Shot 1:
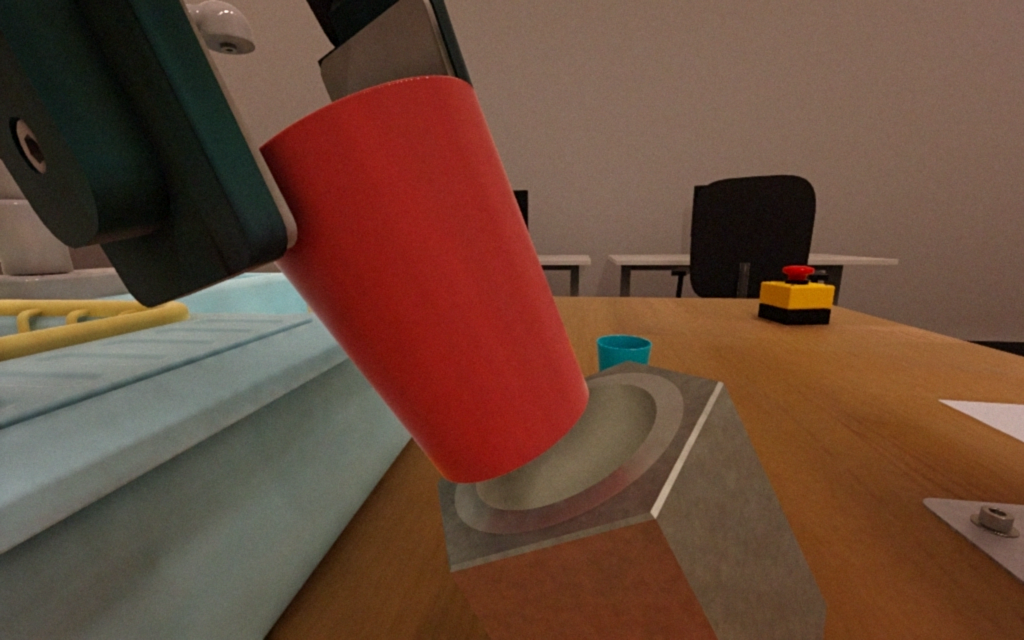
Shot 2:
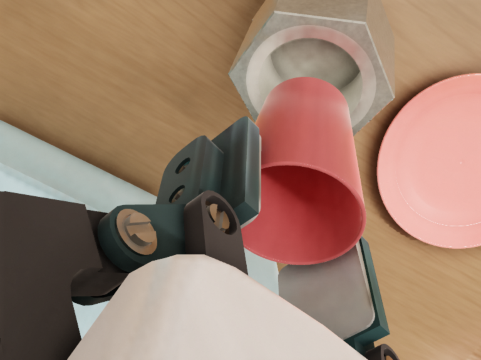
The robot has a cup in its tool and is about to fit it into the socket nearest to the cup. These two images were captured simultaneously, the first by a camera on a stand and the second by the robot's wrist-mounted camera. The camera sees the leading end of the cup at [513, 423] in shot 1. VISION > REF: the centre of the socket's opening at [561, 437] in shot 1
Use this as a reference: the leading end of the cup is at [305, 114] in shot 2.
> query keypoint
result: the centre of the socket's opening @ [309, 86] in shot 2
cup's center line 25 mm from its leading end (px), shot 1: [447, 307]
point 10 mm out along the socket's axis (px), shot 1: [538, 393]
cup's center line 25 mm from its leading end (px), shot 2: [299, 157]
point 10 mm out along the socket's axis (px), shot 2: [306, 100]
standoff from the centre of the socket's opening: 8 mm
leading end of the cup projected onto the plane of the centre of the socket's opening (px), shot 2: [307, 102]
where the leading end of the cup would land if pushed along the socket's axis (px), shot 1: [531, 457]

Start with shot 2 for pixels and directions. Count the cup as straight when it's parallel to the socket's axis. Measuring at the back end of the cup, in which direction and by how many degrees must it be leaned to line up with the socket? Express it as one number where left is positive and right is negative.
+3°

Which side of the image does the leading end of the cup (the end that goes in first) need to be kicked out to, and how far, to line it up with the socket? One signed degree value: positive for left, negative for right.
-3°

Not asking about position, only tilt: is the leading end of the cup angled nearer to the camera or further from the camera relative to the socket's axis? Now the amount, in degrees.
0°

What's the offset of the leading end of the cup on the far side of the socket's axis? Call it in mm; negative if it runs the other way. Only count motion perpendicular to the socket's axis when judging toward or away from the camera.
+7

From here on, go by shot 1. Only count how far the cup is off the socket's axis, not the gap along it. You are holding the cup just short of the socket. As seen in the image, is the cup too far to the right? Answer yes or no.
No

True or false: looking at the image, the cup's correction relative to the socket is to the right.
True
